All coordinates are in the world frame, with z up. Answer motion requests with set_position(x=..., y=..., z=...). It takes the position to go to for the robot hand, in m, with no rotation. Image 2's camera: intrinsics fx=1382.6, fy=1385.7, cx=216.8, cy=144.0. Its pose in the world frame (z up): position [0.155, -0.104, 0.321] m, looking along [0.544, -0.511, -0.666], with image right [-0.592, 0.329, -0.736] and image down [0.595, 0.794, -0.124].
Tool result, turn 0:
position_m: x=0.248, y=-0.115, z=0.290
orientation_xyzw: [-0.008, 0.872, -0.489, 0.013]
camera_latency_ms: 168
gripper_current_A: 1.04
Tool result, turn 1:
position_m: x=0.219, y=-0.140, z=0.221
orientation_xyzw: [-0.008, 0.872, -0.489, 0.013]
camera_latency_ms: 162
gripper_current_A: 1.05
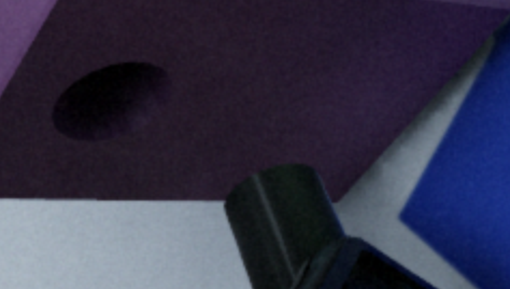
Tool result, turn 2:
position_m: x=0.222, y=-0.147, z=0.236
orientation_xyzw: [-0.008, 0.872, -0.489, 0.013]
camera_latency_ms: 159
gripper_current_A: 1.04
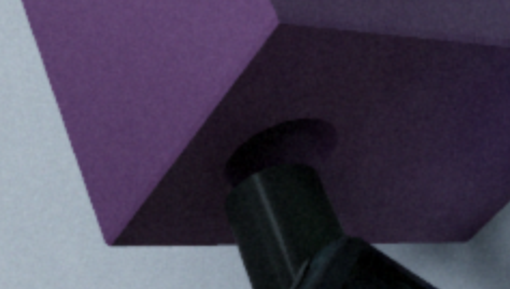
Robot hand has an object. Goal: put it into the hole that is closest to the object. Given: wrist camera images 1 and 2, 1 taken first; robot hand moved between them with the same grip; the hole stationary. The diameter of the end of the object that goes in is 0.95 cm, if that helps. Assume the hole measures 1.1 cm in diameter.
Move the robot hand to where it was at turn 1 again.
set_position(x=0.219, y=-0.140, z=0.221)
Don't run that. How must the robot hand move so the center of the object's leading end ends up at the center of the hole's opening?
set_position(x=0.221, y=-0.151, z=0.233)
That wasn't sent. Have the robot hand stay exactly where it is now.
set_position(x=0.222, y=-0.147, z=0.236)
